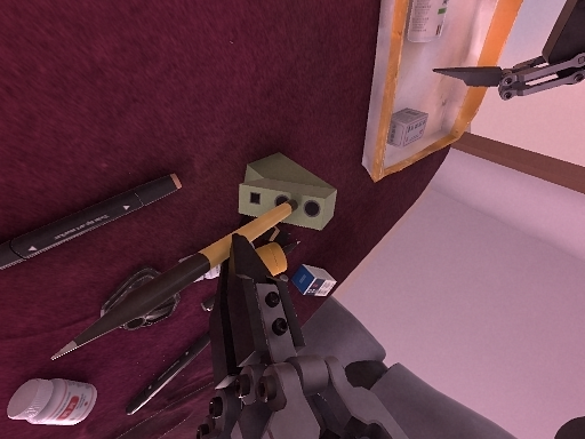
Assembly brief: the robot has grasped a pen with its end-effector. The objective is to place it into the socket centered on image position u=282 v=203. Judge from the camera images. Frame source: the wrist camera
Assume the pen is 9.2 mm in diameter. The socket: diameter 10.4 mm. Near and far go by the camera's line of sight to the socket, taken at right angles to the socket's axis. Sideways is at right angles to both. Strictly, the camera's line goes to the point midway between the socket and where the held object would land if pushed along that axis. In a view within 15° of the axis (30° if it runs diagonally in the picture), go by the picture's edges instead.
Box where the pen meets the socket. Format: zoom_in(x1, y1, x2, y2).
zoom_in(230, 130, 350, 250)
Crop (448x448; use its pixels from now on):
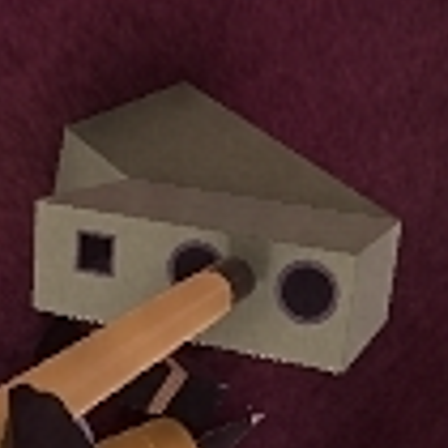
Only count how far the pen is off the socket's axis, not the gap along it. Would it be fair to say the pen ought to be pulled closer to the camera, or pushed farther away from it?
pushed
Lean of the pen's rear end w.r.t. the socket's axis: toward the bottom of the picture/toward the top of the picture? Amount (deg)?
Down, 1°
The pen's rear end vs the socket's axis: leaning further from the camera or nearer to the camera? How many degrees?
Further, 5°
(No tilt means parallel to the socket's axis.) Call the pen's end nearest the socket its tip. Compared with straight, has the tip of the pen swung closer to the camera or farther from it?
closer
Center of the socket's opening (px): x=197, y=272
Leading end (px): x=235, y=277
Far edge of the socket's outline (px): x=176, y=283
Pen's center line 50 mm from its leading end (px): x=102, y=363
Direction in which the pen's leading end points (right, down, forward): [0.41, -0.31, 0.86]
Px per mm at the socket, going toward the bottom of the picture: 5.0
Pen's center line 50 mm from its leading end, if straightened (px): x=121, y=344
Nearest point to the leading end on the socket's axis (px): x=195, y=272
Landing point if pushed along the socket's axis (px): x=236, y=277
